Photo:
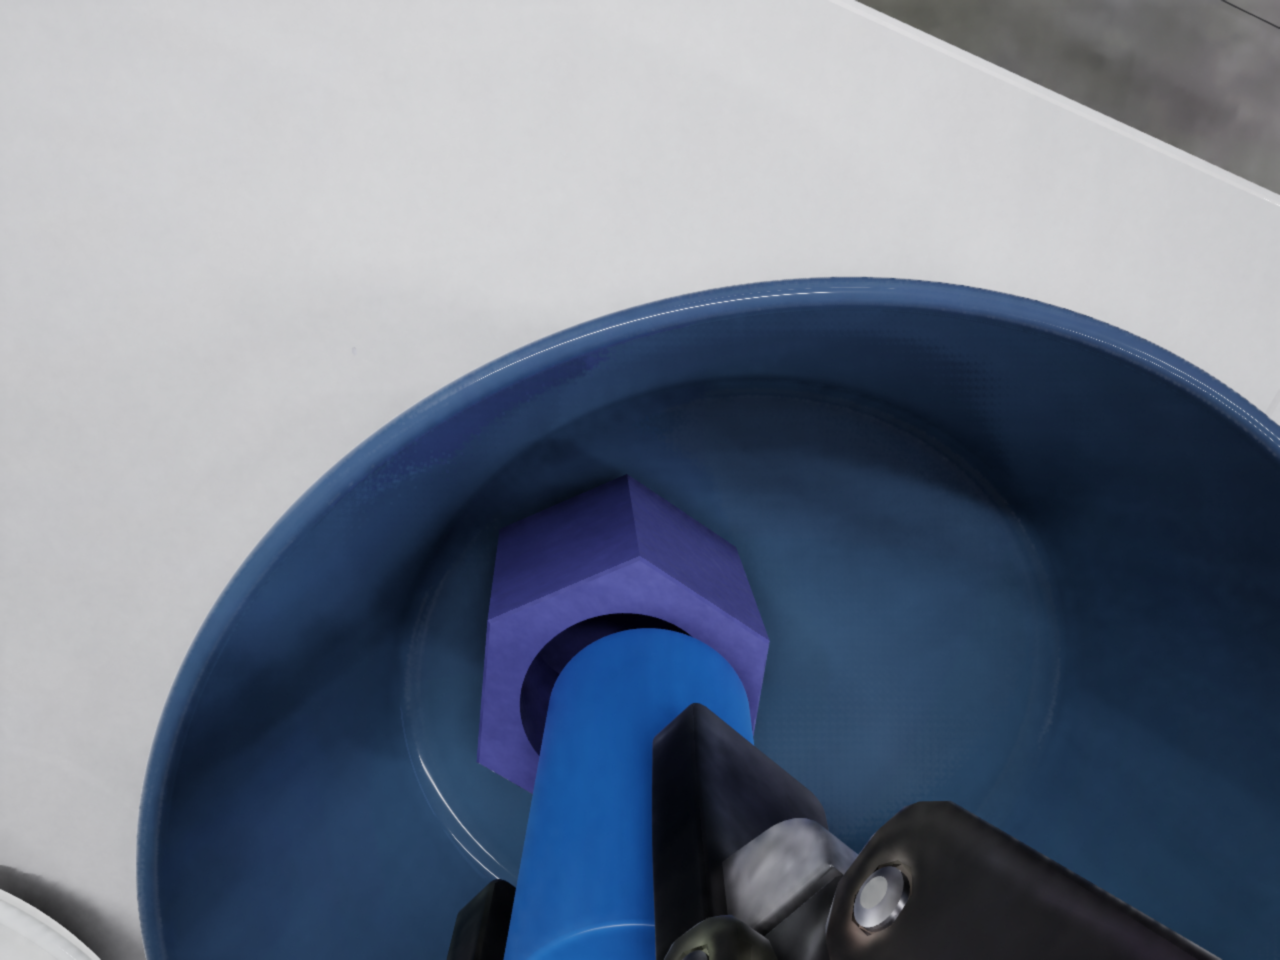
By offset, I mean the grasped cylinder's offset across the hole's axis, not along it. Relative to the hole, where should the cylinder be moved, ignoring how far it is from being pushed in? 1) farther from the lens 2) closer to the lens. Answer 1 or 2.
2
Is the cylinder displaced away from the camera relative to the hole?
Yes
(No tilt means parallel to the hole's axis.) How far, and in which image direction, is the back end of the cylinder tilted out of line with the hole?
4.9° to the left
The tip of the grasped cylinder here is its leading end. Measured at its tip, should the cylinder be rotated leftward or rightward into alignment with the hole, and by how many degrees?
Leftward, 4.9°
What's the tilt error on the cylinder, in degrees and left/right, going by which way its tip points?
4.9° right
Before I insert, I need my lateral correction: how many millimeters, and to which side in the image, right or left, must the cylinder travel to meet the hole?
3.8 mm, left
